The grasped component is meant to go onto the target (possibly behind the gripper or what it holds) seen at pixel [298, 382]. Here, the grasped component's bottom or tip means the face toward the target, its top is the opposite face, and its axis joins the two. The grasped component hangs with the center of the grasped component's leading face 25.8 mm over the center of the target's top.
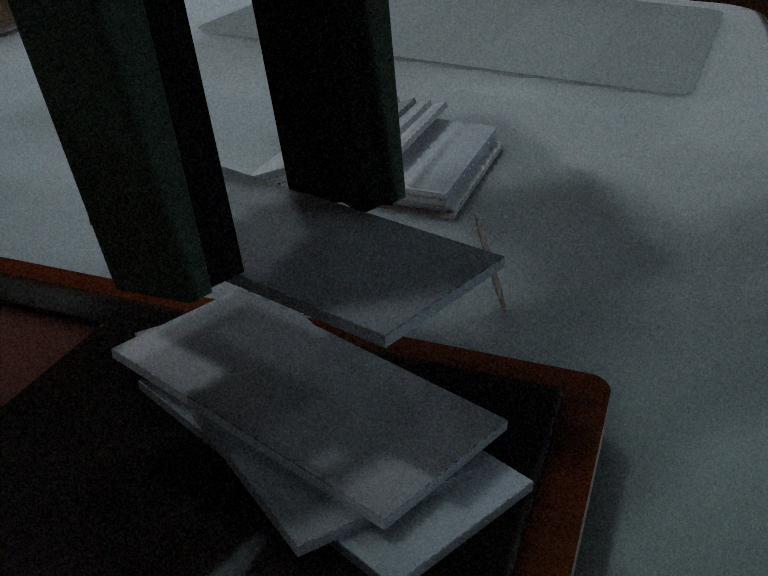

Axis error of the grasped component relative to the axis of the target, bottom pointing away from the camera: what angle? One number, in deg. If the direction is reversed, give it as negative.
-1

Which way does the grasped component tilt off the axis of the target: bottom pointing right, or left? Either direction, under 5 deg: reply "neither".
neither

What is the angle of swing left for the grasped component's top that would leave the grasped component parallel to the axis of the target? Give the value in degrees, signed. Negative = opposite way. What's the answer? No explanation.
-1

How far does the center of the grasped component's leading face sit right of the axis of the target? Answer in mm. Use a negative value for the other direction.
-1.2

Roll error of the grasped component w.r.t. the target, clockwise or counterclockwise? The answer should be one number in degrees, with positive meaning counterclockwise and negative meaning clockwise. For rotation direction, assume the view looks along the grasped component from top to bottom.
3

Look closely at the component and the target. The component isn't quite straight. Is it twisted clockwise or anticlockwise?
anticlockwise

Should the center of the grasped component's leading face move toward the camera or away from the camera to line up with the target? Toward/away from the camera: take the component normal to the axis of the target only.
Toward

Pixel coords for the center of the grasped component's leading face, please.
(287, 244)

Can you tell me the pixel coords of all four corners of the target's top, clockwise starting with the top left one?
(108, 348), (239, 286), (510, 419), (385, 522)

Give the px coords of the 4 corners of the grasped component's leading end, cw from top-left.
(89, 224), (220, 174), (504, 267), (385, 348)

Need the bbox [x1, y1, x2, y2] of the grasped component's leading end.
[89, 174, 504, 348]

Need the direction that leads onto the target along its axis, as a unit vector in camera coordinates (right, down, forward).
[-0.02, 0.87, 0.49]

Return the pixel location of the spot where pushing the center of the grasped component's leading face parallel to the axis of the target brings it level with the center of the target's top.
(291, 358)
